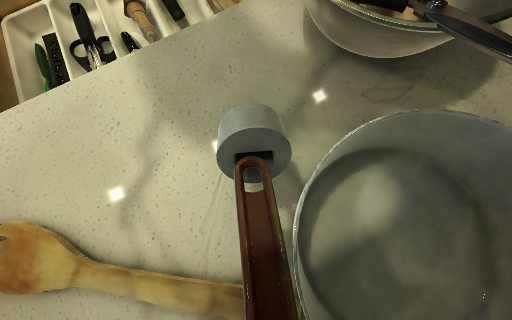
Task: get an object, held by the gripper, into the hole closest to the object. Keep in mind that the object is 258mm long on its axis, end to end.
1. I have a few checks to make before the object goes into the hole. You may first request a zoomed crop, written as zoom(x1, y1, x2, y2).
zoom(150, 110, 350, 310)
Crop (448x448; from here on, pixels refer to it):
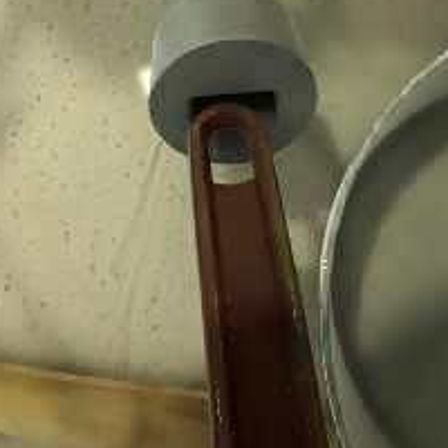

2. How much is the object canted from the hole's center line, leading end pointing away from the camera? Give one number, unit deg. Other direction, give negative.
-14

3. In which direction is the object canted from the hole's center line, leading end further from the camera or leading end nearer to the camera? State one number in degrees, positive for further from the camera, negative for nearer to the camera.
-14

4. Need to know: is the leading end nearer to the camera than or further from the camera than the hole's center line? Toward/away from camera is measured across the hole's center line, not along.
Nearer

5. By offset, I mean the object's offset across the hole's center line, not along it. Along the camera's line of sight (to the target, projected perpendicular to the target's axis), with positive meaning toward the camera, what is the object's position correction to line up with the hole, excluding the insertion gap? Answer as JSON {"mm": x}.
{"mm": -2.7}

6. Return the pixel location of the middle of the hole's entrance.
(234, 109)

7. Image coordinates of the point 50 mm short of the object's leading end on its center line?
(248, 305)

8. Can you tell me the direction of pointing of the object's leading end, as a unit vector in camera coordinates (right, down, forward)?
[-0.12, -0.83, 0.55]

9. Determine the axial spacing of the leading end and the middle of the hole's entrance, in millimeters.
1.4 mm

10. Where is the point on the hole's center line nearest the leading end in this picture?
(234, 112)

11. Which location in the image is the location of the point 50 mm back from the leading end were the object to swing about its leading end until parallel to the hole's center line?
(241, 285)

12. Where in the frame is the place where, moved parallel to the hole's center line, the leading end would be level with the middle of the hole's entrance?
(222, 103)
